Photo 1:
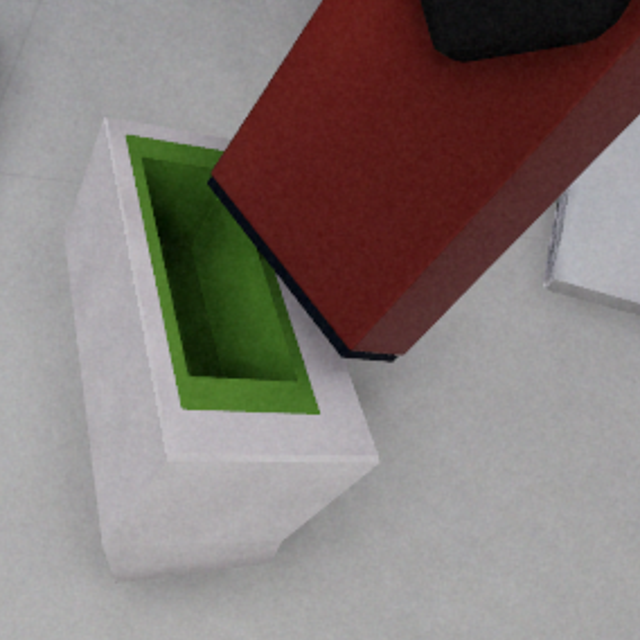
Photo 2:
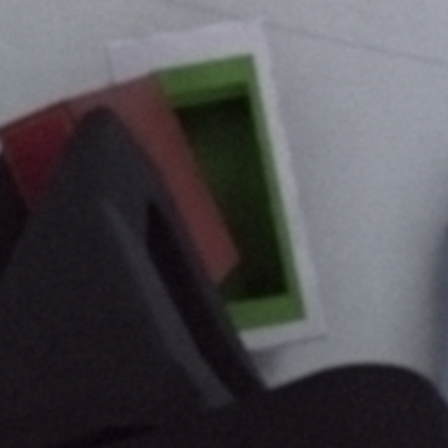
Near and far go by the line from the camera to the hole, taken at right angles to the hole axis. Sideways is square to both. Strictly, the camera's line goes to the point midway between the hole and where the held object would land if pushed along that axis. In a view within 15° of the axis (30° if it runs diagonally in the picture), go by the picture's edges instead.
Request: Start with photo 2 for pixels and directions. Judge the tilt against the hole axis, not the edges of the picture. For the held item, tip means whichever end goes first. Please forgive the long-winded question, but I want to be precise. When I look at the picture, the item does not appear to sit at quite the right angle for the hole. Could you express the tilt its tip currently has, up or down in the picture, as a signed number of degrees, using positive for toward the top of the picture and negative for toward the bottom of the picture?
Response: +14°
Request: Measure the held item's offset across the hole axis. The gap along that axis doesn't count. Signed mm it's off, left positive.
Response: 8.5 mm
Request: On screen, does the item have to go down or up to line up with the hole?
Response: Down
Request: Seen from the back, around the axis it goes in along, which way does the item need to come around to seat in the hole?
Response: Clockwise
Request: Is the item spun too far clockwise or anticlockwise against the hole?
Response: anticlockwise
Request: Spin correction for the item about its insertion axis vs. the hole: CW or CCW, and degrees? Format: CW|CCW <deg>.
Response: CW 12
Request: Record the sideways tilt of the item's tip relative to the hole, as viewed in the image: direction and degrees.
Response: Right, 11°
